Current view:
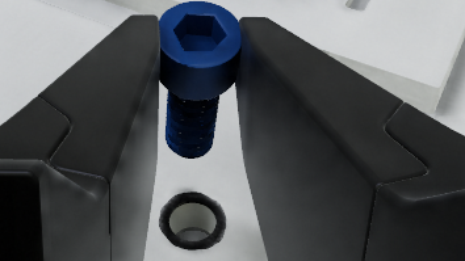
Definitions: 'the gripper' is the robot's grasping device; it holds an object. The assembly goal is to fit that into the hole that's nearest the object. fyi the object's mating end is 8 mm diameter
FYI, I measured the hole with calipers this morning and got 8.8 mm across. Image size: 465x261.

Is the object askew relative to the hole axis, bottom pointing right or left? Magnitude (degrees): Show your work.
Bottom at (189, 138)
20 mm back along its center line: (196, 66)
If it were straight, that would be at (186, 52)
The difference has a component of 9.3 px right
At about 6.68 px/mm, that's 9.3 / 6.68 = 1.4 mm
Its top leans asin(1.4 / 20) = 4° that way, so its bottom points left
Answer: 4° left
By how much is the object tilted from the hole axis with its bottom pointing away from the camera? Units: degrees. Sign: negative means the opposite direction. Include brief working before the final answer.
Bottom at (189, 138)
20 mm back along its center line: (196, 66)
If it were straight, that would be at (186, 52)
The difference has a component of 12.9 px closer to the camera
At about 4.65 px/mm, that's 12.9 / 4.65 = 2.8 mm
Its top leans asin(2.8 / 20) = 8° that way, so its bottom points farther from the camera
Answer: +8
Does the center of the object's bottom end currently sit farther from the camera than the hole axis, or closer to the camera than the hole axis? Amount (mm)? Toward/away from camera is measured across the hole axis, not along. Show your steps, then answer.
Bottom at (189, 138), hole at (192, 220)
Gap along the axis ≈ 23.0 mm
Pushed straight in, it lands at (191, 219)
Its miss has a component of 1.3 px farther from the camera
Scale that way ≈ 4.61 px/mm
Offset = 1.3 / 4.61 = 0.3 mm
Answer: 0.3 mm farther
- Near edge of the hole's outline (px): (193, 241)
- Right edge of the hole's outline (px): (216, 220)
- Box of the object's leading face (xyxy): [164, 118, 213, 160]
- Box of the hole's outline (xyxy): [169, 200, 216, 241]
